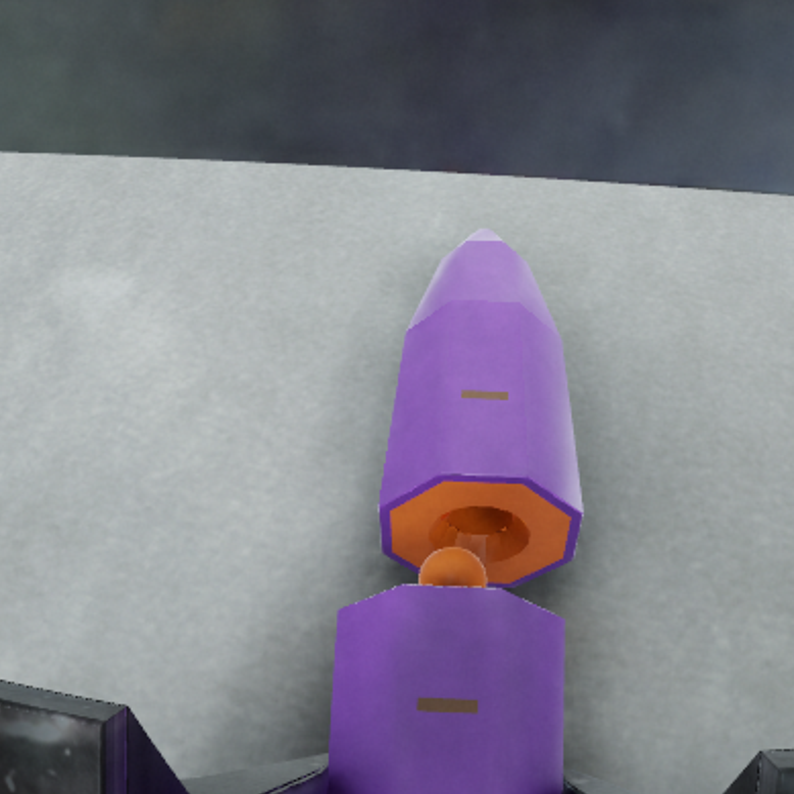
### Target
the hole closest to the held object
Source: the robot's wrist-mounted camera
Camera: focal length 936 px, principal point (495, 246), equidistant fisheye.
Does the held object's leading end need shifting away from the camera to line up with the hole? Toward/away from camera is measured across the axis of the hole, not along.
Yes

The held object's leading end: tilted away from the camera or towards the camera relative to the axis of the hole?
Towards

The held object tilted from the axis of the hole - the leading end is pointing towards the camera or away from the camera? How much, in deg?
4.4° towards
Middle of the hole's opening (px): (479, 535)
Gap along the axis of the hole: 5.4 mm
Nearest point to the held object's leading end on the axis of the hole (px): (479, 561)
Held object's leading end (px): (453, 551)
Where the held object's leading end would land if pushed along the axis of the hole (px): (454, 524)
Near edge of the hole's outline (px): (480, 507)
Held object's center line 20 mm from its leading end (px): (449, 662)

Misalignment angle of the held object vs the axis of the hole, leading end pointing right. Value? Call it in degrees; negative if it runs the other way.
0.2
